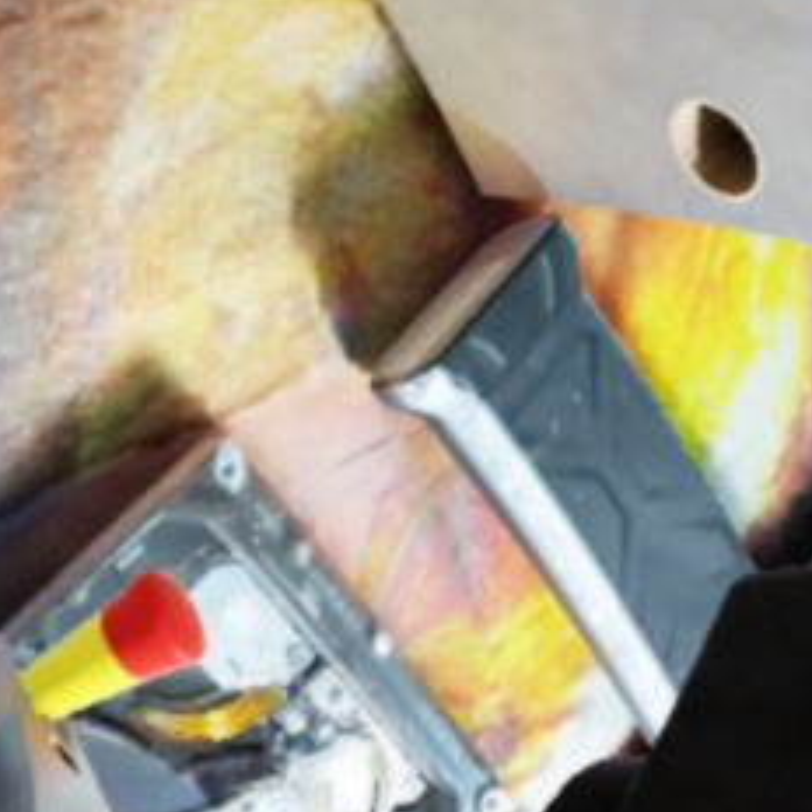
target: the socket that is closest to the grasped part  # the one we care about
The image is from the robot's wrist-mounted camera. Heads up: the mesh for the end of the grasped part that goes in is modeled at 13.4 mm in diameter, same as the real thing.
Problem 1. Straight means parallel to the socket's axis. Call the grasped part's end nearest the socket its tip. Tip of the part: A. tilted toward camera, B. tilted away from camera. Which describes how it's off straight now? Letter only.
A
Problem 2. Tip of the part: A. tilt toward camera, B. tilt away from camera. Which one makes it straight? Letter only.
B
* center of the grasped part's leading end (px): [182, 609]
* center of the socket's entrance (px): [715, 150]
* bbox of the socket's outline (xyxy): [674, 104, 758, 196]
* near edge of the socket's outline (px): [741, 128]
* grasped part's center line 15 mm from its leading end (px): [92, 663]
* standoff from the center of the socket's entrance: 116 mm
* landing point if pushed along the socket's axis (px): [717, 153]
